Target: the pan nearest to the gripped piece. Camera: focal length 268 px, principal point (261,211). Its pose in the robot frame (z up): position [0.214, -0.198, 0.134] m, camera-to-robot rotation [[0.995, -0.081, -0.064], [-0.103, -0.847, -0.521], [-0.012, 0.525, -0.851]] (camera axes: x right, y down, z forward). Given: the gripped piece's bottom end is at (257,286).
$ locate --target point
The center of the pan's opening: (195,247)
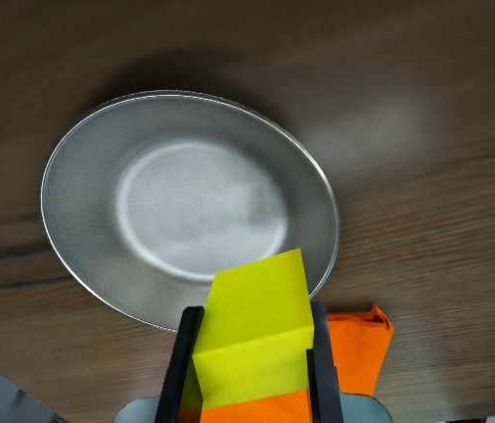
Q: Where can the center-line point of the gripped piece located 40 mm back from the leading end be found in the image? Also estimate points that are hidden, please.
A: (251,372)
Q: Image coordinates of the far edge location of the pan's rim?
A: (187,330)
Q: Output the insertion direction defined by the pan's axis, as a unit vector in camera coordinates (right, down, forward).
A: [0.01, -0.52, 0.85]
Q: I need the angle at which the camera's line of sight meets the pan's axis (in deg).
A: 41 degrees
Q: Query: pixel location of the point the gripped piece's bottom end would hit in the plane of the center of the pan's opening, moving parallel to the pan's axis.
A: (258,264)
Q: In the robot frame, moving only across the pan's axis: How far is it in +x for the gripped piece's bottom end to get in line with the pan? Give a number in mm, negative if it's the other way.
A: -28.5
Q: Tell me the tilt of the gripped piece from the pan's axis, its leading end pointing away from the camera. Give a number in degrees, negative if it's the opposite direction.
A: +6
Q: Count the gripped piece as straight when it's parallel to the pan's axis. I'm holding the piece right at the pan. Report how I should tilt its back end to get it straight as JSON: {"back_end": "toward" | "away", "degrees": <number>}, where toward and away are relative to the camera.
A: {"back_end": "away", "degrees": 6}
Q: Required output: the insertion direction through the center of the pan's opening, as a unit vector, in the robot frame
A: [0.00, 0.00, -1.00]
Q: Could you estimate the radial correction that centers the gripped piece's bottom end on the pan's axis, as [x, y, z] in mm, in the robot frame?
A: [-28.5, 13.7, 0.0]
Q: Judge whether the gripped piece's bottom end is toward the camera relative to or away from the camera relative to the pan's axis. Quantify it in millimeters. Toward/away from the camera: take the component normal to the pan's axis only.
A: away, 4.6 mm
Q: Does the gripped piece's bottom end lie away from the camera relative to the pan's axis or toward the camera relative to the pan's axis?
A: away
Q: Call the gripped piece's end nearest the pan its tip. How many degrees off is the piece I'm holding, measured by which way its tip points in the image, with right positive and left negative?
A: 3°
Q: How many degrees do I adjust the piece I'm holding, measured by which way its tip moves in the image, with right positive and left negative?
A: -3°
